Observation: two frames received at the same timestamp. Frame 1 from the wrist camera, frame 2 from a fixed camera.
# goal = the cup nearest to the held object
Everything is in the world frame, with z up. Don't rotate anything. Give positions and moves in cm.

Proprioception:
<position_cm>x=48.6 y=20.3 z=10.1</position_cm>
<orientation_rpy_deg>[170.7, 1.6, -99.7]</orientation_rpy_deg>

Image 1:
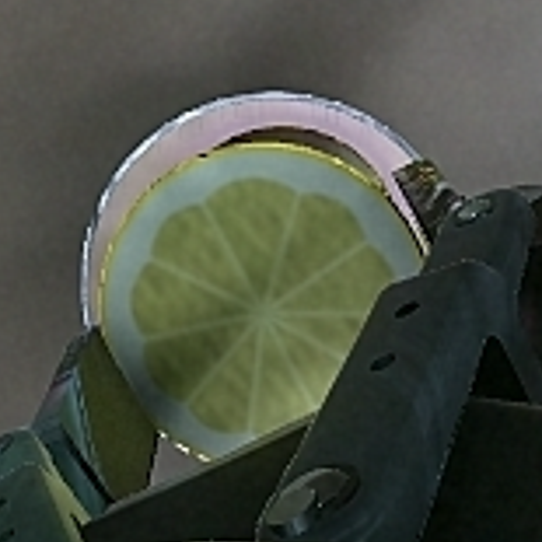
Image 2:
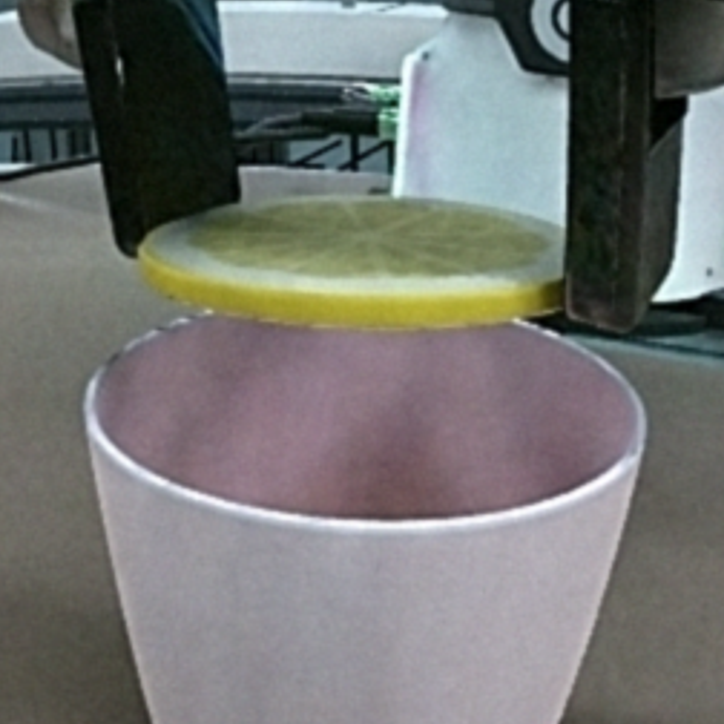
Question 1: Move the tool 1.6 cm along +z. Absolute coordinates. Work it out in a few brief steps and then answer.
Now at x=48.6 y=20.3 z=10.1
Move by x=0.0 y=0.0 z=1.6
x: 48.6 + 0.0 = 48.6
y: 20.3 + 0.0 = 20.3
z: 10.1 + 1.6 = 11.7
Final answer: x=48.6 y=20.3 z=11.7
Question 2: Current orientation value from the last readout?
[170.7, 1.6, -99.7]
